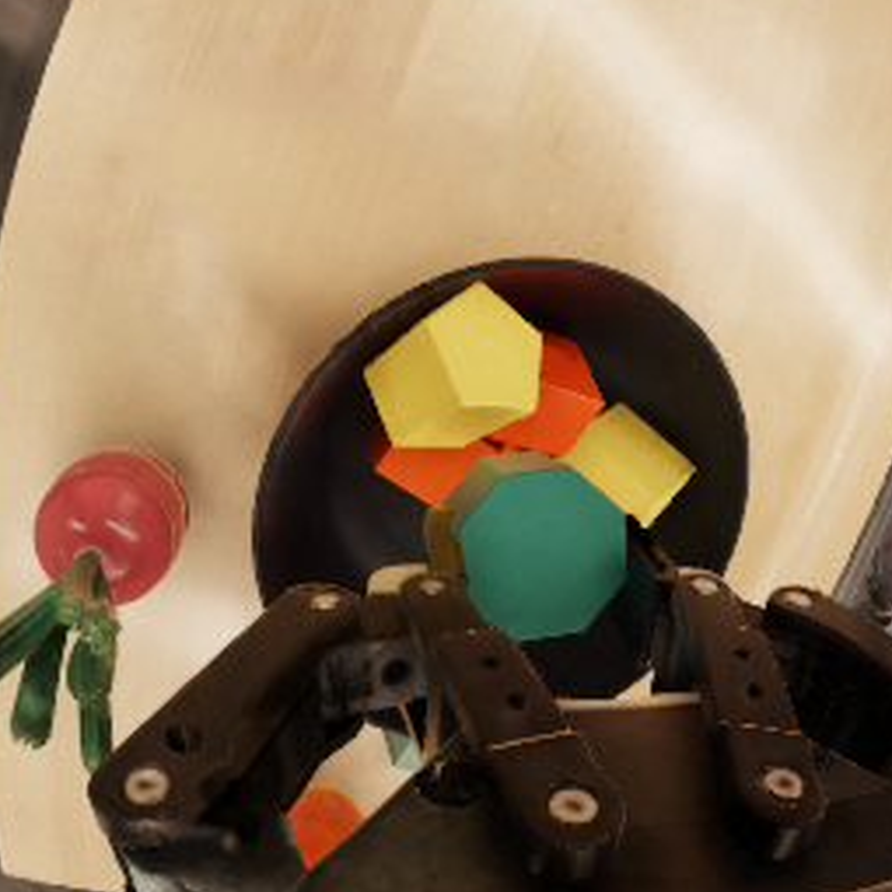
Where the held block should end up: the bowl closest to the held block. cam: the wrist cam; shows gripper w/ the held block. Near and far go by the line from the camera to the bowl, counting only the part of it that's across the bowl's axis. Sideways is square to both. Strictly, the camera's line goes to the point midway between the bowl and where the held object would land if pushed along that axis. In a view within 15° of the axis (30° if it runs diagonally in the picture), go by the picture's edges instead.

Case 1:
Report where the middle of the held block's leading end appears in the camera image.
(514,522)
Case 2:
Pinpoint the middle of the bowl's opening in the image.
(534,537)
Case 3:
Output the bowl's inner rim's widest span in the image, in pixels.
516 px
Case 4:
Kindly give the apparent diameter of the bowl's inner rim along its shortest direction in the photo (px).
439 px
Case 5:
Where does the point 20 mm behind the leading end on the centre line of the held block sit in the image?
(528,539)
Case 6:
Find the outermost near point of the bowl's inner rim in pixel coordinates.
(357,335)
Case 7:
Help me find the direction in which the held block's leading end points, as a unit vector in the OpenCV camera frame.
[-0.11, -0.18, 0.98]
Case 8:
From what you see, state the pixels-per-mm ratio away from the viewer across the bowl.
2.6
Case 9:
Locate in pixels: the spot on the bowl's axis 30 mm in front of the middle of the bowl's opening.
(574,584)
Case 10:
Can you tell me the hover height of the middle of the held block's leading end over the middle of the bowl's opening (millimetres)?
21.1 mm
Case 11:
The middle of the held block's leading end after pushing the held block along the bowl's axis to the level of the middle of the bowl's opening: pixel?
(488,493)
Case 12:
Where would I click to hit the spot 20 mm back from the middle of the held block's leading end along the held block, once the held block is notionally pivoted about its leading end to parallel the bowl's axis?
(542,556)
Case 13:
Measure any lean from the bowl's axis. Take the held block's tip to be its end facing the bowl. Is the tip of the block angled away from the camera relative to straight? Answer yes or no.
yes
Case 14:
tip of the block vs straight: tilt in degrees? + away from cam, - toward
+17°
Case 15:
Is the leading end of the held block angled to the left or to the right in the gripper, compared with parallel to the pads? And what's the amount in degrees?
Left, 1 deg
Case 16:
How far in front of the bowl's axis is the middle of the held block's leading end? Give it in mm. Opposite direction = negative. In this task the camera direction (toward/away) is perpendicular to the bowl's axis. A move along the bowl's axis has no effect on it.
22.5
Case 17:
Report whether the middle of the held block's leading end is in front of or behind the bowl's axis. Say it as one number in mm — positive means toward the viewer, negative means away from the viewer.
22.5
